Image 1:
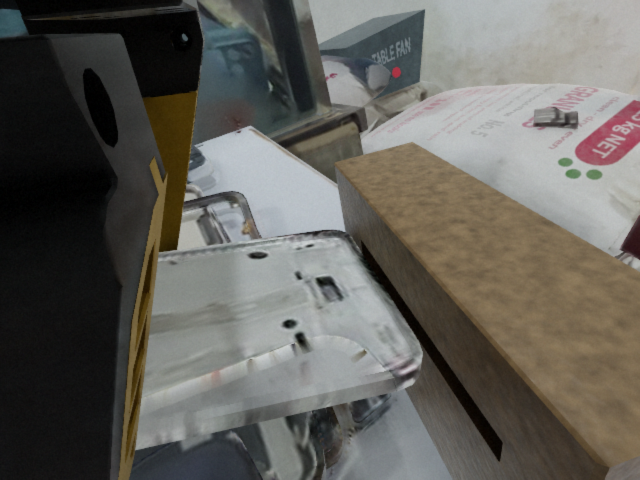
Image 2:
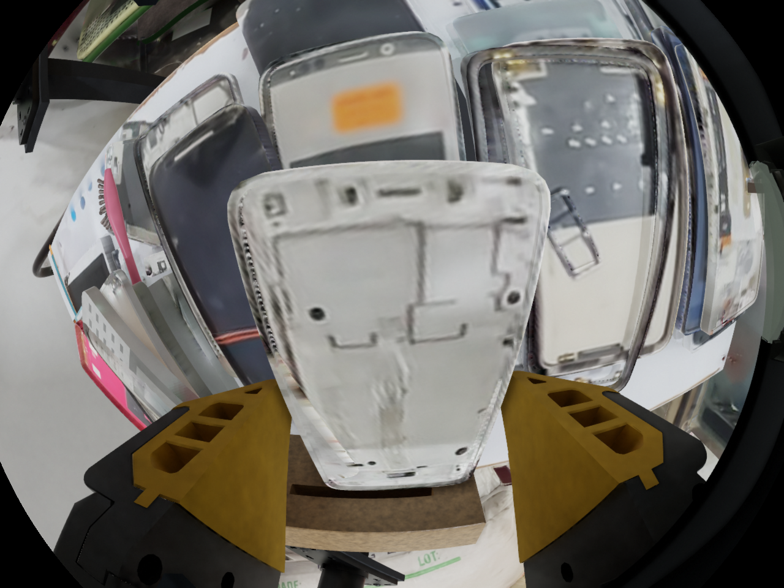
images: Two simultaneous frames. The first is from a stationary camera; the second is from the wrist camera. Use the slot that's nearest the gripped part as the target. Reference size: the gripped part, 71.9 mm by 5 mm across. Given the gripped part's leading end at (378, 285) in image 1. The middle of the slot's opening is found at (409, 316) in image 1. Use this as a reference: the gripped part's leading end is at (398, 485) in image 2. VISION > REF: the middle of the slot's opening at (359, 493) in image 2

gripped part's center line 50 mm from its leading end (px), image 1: (212, 313)
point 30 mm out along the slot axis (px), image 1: (297, 352)
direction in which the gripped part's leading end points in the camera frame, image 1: [0.97, -0.14, 0.18]
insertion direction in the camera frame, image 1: [0.95, -0.28, 0.12]
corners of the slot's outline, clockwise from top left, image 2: (291, 483), (432, 484), (433, 495), (289, 494)
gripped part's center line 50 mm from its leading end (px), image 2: (397, 436)
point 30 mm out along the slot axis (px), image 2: (351, 460)
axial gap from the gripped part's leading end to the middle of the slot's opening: 1 mm
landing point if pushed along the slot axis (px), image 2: (398, 486)
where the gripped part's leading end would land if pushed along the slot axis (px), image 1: (381, 284)
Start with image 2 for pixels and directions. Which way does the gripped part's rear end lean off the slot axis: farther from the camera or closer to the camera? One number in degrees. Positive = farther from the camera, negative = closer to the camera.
-8.8
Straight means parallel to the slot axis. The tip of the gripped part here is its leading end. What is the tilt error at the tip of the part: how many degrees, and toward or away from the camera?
8.8° away from the camera
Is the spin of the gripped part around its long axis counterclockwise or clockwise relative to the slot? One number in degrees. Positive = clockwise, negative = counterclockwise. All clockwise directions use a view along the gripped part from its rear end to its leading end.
-0.7
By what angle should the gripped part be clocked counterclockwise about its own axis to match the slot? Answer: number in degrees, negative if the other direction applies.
-0.7
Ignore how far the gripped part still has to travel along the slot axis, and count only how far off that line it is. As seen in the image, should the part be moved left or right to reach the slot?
Left
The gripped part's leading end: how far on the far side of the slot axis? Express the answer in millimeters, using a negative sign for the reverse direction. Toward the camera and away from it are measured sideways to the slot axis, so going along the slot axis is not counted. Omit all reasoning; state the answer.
+1
